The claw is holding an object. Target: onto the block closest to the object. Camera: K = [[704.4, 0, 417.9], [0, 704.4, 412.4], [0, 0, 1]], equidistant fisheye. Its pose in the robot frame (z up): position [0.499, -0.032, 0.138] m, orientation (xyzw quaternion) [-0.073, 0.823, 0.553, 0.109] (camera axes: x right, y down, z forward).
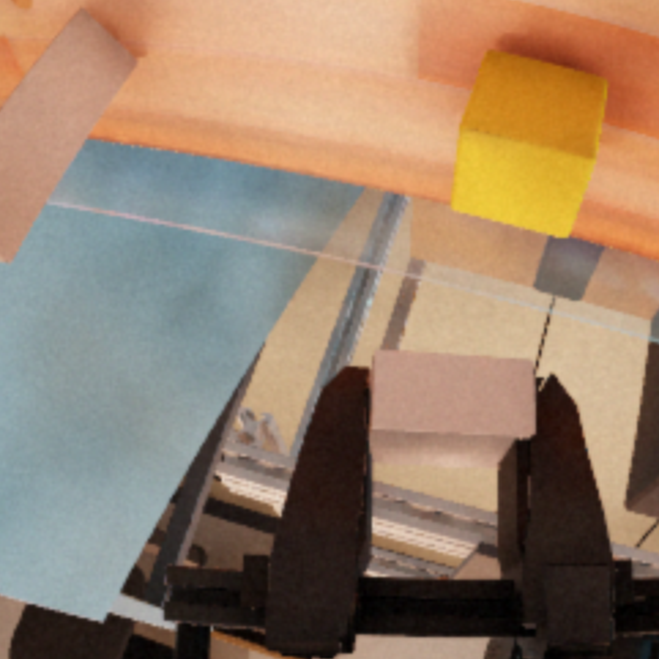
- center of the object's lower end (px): (442, 379)
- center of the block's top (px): (517, 187)
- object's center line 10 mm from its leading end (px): (441, 428)
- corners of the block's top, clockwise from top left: (458, 126), (597, 161), (567, 242), (448, 211)
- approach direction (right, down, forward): [0.26, -0.89, 0.36]
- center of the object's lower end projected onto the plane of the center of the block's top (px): (494, 194)
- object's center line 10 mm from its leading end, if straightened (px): (429, 425)
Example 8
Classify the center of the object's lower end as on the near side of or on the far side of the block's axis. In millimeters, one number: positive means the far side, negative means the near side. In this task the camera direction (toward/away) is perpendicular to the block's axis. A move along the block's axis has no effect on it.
+4
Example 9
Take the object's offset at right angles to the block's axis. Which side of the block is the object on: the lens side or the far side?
the far side
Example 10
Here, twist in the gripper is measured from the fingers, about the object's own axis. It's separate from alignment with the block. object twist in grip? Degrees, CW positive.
+6°
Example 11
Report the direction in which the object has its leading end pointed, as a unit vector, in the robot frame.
[0.24, -0.12, -0.96]
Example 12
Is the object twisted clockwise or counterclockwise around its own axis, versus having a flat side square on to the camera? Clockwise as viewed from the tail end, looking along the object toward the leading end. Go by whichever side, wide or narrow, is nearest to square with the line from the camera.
clockwise
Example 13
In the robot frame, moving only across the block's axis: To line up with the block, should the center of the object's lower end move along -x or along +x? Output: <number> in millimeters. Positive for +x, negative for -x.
-5
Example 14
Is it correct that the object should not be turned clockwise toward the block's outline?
Yes
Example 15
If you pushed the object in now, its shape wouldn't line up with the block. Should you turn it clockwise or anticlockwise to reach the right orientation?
Turn it anticlockwise.
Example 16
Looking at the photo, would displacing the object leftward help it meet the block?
No
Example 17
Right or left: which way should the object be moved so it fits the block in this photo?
right
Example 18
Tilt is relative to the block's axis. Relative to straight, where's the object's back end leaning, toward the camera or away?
It's leaning away from the camera.
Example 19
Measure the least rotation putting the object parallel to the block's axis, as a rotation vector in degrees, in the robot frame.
[7, 14, 0]
